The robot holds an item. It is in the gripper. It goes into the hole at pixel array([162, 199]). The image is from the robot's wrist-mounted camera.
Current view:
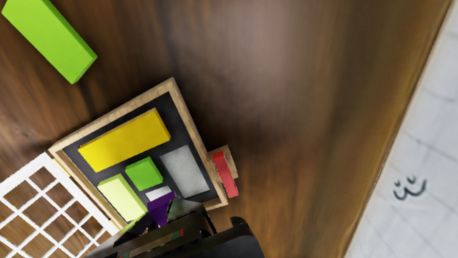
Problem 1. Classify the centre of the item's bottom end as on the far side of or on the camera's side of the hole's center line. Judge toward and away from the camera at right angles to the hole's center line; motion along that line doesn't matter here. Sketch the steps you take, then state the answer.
Leading end at (167,206), hole at (162,199)
Gap along the axis ≈ 31.3 mm
Pushed straight in, it lands at (169,186)
Its miss has a component of 14.6 px towards the camera
Scale that way ≈ 0.73 px/mm
Offset = 14.6 / 0.73 = 20.0 mm
Answer: Camera's side
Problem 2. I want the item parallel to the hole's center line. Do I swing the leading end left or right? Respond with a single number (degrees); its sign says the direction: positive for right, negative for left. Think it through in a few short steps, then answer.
Leading end at (167,206)
10 mm back along its center line: (168,213)
If it were straight, that would be at (166,214)
The difference has a component of 2.1 px right
At about 1.13 px/mm, that's 2.1 / 1.13 = 1.9 mm
Its back end leans asin(1.9 / 10) = 11° that way, so its leading end points left
Answer: 11
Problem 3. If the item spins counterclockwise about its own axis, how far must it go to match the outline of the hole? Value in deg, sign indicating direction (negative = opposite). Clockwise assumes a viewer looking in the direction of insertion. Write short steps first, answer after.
Across its leading end, its midline runs from (154,212) to (180,200)
Matched to the hole, that would run from (154,212) to (180,200)
So it's rolled about 0°
Answer: 0
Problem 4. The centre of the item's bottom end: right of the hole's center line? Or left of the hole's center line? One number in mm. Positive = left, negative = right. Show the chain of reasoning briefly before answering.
Leading end at (167,206), hole at (162,199)
Gap along the axis ≈ 31.3 mm
Pushed straight in, it lands at (169,186)
Its miss has a component of 5.6 px right
Scale that way ≈ 0.94 px/mm
Offset = 5.6 / 0.94 = 6.0 mm
Answer: -6.0
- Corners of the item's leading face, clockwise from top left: (146,202), (173,189), (186,209), (161,221)
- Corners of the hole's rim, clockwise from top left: (143,194), (167,185), (180,205), (156,212)
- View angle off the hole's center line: 41 degrees
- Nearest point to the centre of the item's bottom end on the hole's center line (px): (158,220)
